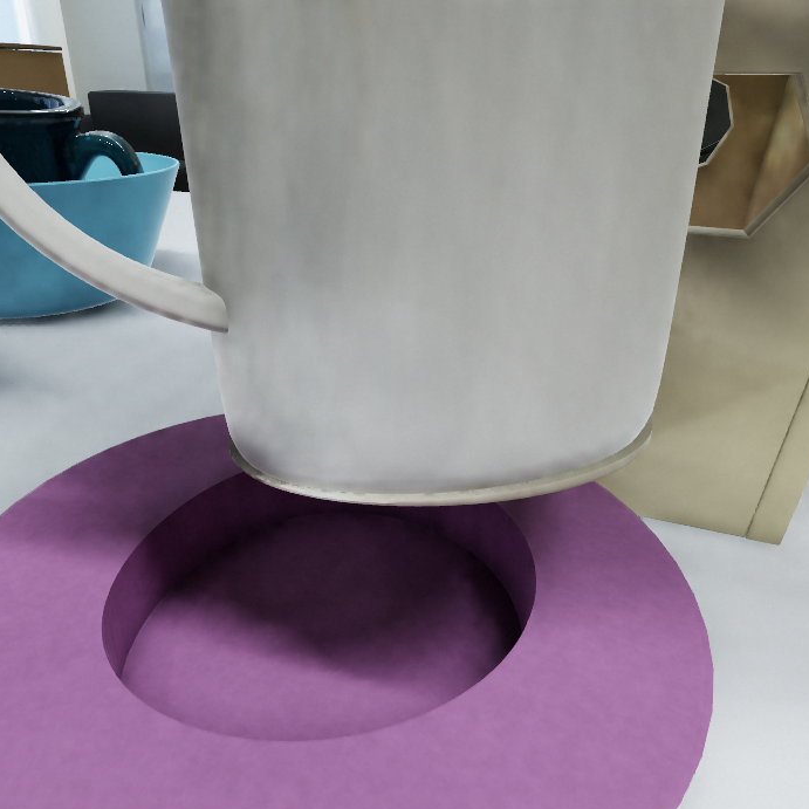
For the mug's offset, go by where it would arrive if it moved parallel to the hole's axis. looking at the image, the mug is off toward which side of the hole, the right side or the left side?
the right side

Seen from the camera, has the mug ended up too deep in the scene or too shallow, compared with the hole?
Too deep

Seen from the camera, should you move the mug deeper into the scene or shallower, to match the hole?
Shallower

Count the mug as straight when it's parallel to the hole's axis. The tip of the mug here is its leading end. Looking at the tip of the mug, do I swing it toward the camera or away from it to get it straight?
Away

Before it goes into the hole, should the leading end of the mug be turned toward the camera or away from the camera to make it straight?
away

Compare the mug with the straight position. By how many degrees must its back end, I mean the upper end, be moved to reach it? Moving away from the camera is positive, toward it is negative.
-10°

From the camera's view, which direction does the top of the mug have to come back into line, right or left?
Right

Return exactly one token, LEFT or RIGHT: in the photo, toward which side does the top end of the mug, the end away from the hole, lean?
LEFT
